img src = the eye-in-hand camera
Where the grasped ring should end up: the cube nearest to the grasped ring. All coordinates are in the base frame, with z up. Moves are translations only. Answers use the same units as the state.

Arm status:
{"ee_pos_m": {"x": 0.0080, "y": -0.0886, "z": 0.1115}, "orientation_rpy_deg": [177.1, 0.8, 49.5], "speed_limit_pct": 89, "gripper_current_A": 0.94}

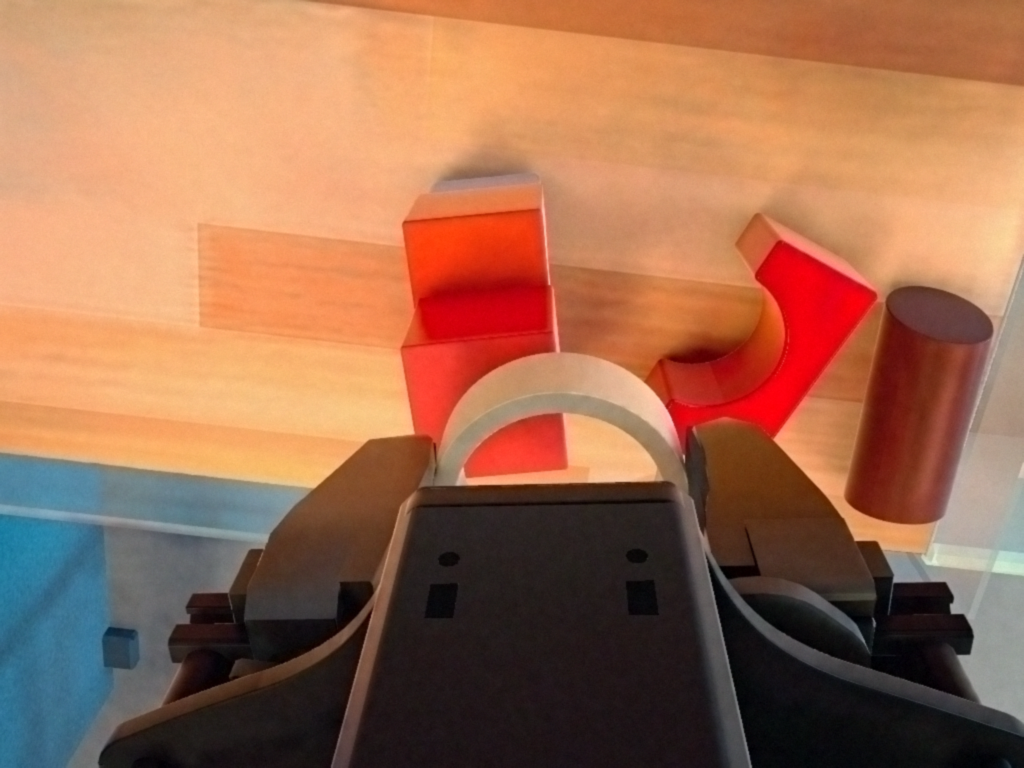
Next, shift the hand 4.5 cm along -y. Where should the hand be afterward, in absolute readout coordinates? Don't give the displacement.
{"x": 0.0080, "y": -0.1336, "z": 0.1115}
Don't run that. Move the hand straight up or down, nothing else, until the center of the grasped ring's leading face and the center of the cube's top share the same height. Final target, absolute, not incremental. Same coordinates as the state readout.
{"x": 0.0080, "y": -0.0886, "z": 0.0907}
